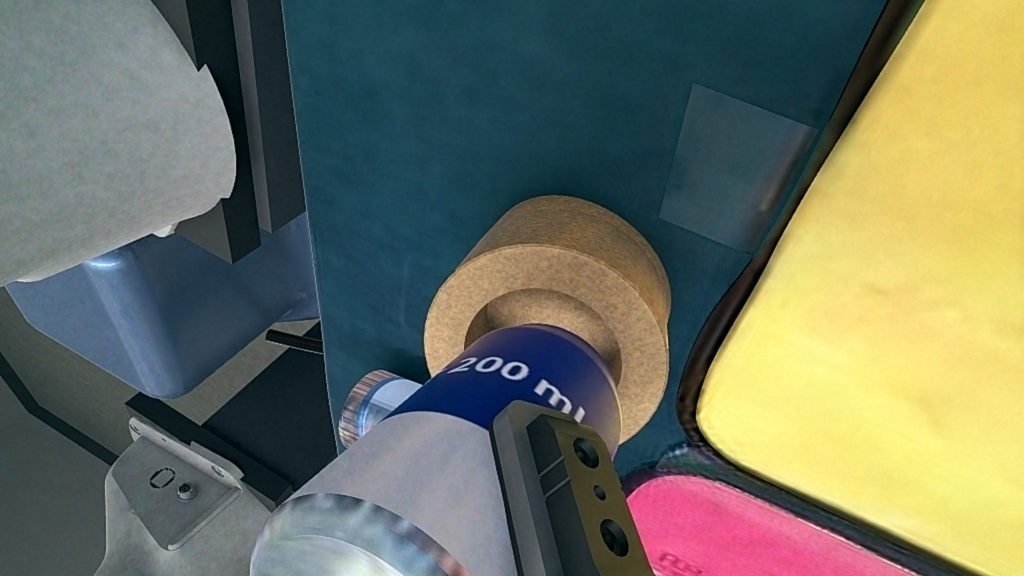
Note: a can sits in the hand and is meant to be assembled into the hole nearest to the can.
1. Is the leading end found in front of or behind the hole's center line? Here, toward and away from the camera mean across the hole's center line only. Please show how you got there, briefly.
Leading end at [545, 392], hole at [540, 361]
Gap along the axis ≈ 14.4 mm
Pushed straight in, it lands at [551, 369]
Its miss has a component of 4.4 px away from the viewer
Scale that way ≈ 2.38 px/mm
Offset = 4.4 / 2.38 = 1.8 mm
Final answer: behind
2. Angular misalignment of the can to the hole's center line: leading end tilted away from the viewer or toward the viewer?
away
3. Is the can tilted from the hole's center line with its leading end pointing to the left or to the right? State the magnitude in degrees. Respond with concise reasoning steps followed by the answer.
Leading end at [545, 392]
50 mm back along its center line: [480, 481]
If it were straight, that would be at [512, 505]
The difference has a component of 37.2 px to the left
At about 3.98 px/mm, that's 37.2 / 3.98 = 9.3 mm
Its rear end leans asin(9.3 / 50) = 11° that way, so its leading end points to the right
Final answer: right, 11 degrees
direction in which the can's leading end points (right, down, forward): [0.38, -0.28, 0.88]
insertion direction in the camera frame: [0.22, -0.40, 0.89]
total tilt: 11 degrees
